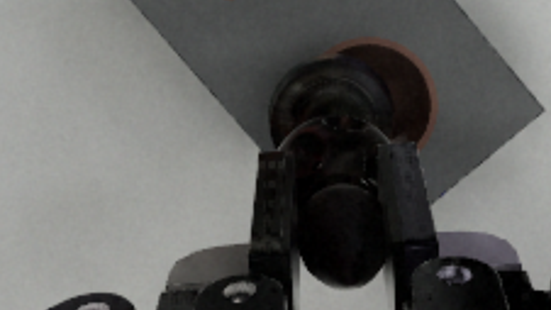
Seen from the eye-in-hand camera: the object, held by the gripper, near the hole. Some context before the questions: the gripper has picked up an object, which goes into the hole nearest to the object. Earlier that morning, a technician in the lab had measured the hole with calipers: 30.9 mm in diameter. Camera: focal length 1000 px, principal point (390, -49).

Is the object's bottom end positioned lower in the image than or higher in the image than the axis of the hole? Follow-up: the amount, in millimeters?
0.6 mm lower
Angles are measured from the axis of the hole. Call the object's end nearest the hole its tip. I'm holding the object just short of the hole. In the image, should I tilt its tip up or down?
Down
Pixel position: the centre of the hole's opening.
(368, 106)
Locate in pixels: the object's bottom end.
(331, 114)
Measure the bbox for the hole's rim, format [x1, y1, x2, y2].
[304, 44, 430, 168]
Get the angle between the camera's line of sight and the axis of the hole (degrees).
14
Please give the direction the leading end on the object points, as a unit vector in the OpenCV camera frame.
[-0.07, -0.14, 0.99]
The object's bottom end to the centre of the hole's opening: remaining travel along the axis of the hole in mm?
Unclear when looking along the axis: about 0 to 13 mm. A look from the side would help.
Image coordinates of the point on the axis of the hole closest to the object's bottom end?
(368, 111)
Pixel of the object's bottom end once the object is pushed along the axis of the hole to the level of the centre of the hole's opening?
(331, 109)
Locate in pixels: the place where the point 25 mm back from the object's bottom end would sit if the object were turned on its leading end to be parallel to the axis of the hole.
(332, 142)
